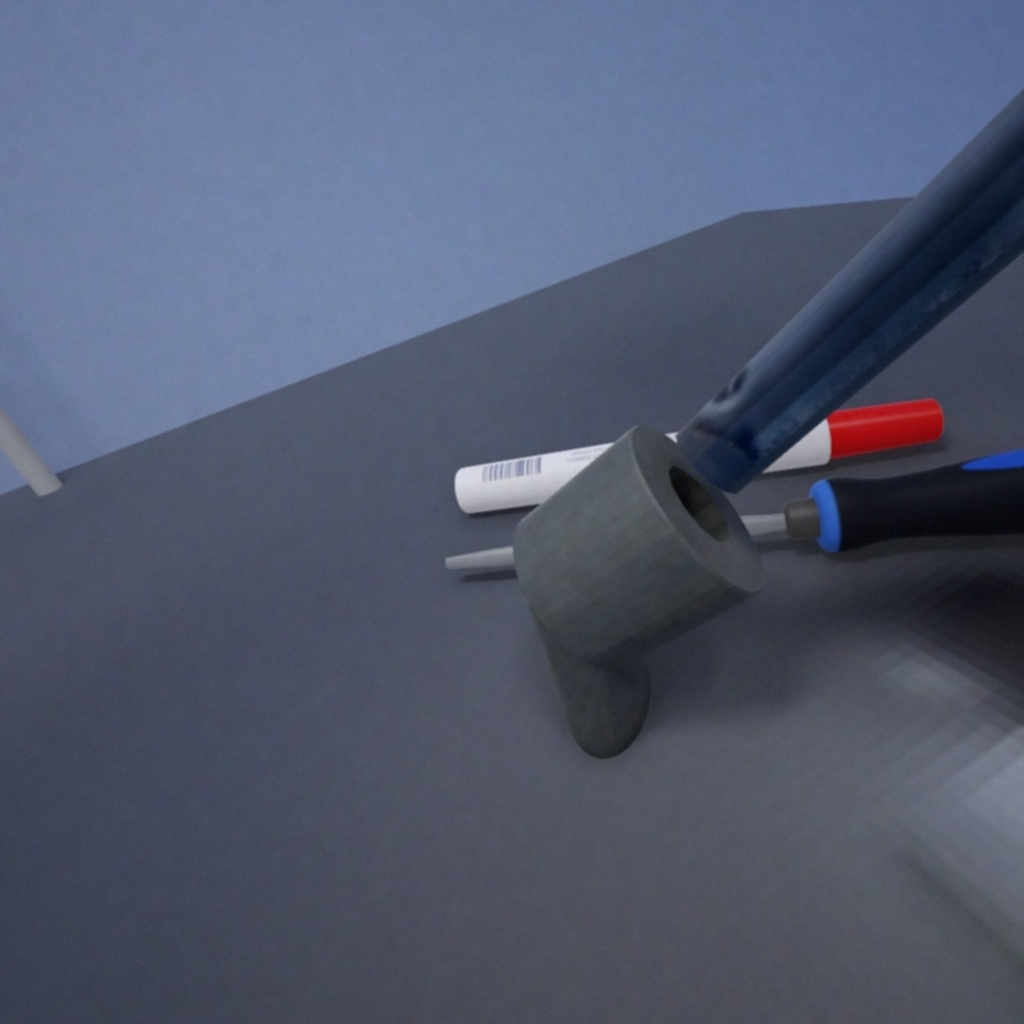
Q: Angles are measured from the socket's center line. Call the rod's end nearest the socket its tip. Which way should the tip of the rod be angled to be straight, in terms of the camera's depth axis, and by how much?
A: Toward the camera, 4°
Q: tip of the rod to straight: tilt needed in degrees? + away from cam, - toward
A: -4°
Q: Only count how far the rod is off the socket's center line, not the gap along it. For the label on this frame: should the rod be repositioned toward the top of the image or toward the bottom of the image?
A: Bottom
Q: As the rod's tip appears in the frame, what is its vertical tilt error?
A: Tip tilted down
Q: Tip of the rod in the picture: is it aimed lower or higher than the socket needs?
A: lower
